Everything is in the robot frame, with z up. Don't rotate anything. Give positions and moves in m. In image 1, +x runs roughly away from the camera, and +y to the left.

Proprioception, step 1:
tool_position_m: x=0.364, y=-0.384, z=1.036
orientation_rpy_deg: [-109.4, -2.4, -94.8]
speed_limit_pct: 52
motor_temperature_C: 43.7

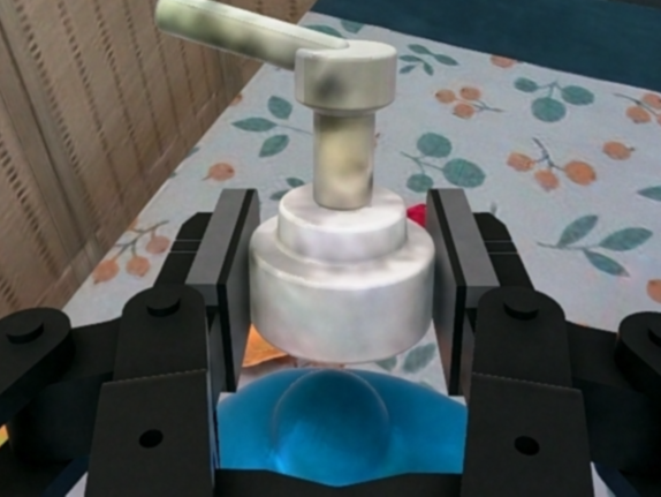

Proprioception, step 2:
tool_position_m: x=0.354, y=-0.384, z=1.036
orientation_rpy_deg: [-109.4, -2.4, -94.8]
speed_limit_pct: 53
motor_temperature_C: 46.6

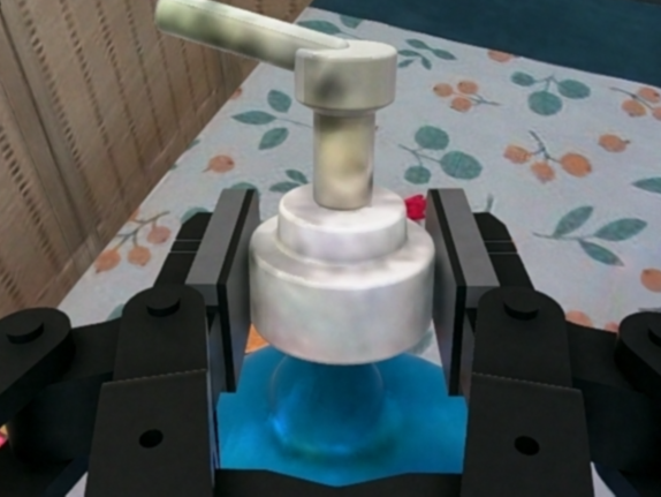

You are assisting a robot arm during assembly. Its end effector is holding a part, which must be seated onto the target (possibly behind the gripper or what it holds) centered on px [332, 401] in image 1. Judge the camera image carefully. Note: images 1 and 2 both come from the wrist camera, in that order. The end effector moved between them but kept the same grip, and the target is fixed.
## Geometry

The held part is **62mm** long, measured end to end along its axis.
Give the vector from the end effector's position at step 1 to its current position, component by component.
x=-0.010, y=0.000, z=0.000
